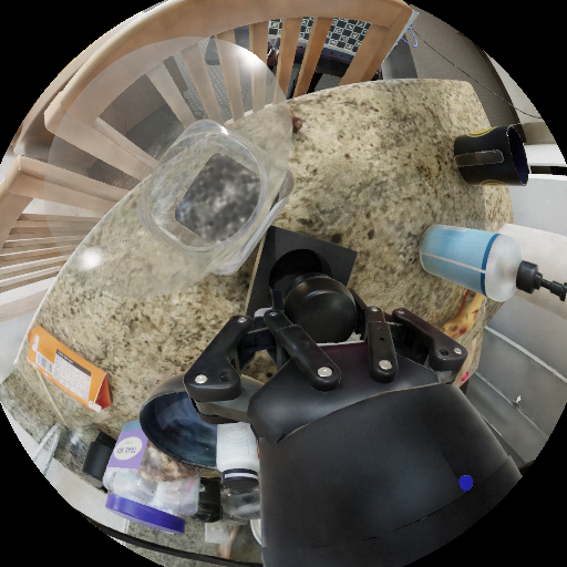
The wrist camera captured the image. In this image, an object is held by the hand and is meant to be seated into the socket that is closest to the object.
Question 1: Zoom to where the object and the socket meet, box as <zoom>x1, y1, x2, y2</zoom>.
<zoom>240, 200, 390, 350</zoom>
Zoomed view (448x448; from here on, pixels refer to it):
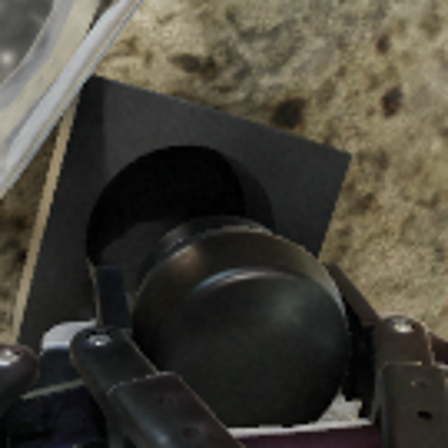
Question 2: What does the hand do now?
Tilt the object's rear end 6° right, pivoting on its leading end. Shift the object 9 mm left and 15 mm up in the image. Then slide it straight in.
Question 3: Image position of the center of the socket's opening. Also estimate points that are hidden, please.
(183, 242)
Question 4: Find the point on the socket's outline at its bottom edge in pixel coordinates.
(181, 332)
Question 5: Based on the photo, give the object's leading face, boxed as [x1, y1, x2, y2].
[132, 214, 296, 371]
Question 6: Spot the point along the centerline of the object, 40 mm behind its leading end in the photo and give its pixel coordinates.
(248, 360)
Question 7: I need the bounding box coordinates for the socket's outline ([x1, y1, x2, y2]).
[85, 145, 275, 332]
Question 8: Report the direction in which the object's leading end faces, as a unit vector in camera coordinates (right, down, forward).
[-0.05, -0.28, 0.96]
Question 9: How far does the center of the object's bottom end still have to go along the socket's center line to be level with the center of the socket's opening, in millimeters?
Can't tell exactly from this far: roughly 0 to 12 mm. A closer look would settle it.
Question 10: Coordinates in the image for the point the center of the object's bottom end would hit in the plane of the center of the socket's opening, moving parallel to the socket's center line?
(214, 293)
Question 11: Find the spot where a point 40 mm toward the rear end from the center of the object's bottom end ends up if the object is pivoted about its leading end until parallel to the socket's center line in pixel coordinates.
(265, 360)
